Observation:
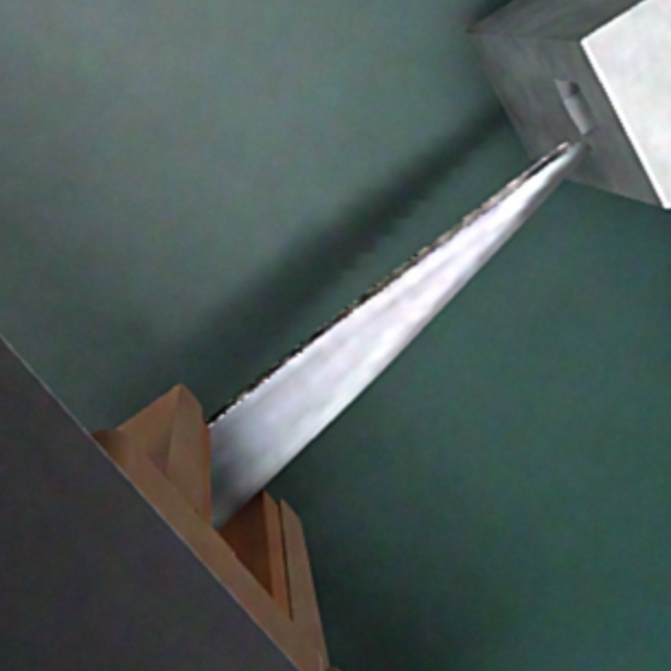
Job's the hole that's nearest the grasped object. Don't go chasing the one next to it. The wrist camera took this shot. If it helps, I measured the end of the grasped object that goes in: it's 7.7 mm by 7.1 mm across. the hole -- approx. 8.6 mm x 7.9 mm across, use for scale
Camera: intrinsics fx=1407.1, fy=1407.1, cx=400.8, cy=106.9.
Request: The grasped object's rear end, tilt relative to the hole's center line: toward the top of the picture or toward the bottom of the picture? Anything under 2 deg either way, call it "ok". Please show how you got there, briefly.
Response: Leading end at (578, 145)
50 mm back along its center line: (289, 403)
If it were straight, that would be at (255, 356)
The difference has a component of 58.2 px toward the bottom of the picture
At about 8.17 px/mm, that's 58.2 / 8.17 = 7.1 mm
Its rear end leans asin(7.1 / 50) = 8° that way, so its leading end points toward the top of the picture
=> down

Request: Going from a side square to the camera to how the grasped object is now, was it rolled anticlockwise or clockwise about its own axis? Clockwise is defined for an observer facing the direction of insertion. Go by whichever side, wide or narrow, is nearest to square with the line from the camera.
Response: clockwise

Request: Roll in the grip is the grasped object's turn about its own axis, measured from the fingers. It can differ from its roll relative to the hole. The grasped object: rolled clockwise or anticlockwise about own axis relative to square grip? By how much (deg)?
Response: anticlockwise, 12 deg

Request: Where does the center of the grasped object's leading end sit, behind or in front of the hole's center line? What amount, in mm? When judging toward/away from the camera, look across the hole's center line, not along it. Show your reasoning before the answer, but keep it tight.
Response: Leading end at (578, 145), hole at (578, 109)
Gap along the axis ≈ 1.9 mm
Pushed straight in, it lands at (589, 138)
Its miss has a component of 6.9 px away from the viewer
Scale that way ≈ 2.54 px/mm
Offset = 6.9 / 2.54 = 2.7 mm
=> behind, 2.7 mm

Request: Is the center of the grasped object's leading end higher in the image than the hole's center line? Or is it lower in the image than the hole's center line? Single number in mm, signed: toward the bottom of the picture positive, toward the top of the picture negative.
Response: 3.9

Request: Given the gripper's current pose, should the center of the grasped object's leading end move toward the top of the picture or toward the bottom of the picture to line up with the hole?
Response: up

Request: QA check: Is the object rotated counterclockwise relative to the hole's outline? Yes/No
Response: Yes

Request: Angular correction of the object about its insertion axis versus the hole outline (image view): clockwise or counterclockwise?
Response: clockwise

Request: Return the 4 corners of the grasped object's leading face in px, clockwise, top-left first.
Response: (564, 141), (584, 138), (592, 149), (572, 152)

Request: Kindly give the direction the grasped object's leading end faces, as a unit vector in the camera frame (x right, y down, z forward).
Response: [0.74, -0.63, 0.24]

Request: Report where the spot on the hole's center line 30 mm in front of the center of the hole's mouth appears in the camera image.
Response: (388, 232)
